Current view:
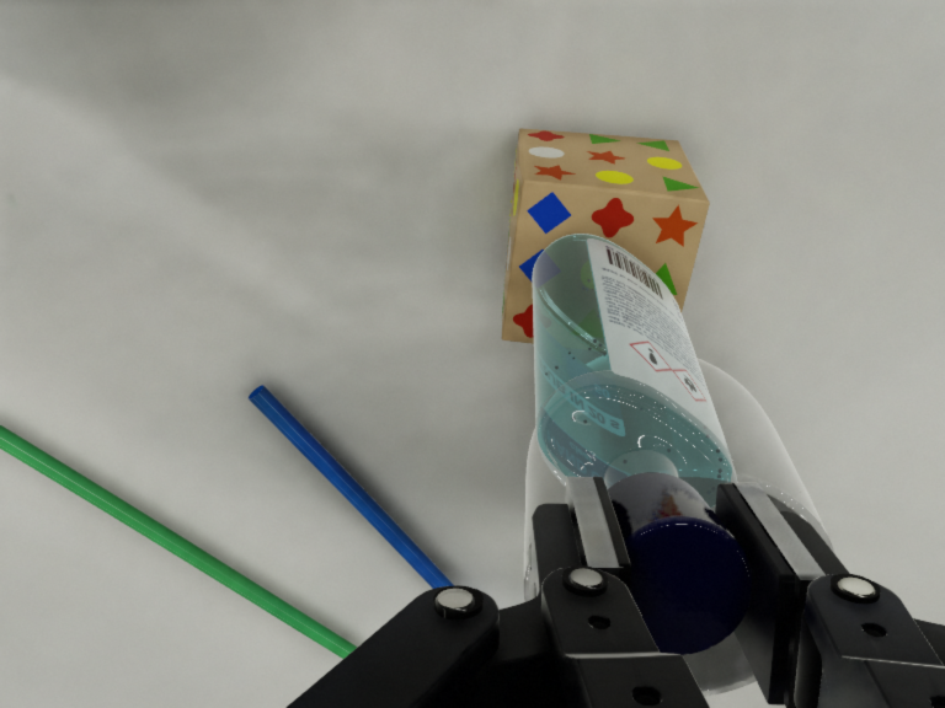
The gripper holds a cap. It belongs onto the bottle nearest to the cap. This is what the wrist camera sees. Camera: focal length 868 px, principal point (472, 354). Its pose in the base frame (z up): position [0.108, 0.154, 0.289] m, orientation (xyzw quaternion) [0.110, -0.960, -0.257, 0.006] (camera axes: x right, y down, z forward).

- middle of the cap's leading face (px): (649, 530)
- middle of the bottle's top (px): (641, 479)
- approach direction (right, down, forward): [0.05, -0.50, 0.87]
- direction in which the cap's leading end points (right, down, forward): [0.01, -0.17, 0.99]
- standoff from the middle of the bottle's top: 16 mm
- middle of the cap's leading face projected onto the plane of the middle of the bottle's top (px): (639, 479)

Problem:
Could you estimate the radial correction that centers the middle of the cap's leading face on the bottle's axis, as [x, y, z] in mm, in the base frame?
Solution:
[-0.4, 0.0, 0.0]

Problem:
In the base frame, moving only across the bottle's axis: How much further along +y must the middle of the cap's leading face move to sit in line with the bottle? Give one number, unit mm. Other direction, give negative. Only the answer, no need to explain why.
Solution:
0

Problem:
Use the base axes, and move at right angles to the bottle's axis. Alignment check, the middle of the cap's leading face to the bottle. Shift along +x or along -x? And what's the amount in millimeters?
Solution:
0 mm

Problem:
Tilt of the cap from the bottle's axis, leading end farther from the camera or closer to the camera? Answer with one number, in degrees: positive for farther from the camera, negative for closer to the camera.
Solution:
+19

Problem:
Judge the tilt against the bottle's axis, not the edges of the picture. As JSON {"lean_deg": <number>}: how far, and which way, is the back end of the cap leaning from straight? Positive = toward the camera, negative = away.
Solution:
{"lean_deg": 19}

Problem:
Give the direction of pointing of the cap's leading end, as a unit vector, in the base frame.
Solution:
[-0.04, 0.34, -0.94]

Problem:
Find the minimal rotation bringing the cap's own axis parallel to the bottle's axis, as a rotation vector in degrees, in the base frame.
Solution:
[-20, -2, 0]
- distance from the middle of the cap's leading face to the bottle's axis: 0 mm
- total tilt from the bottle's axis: 20°
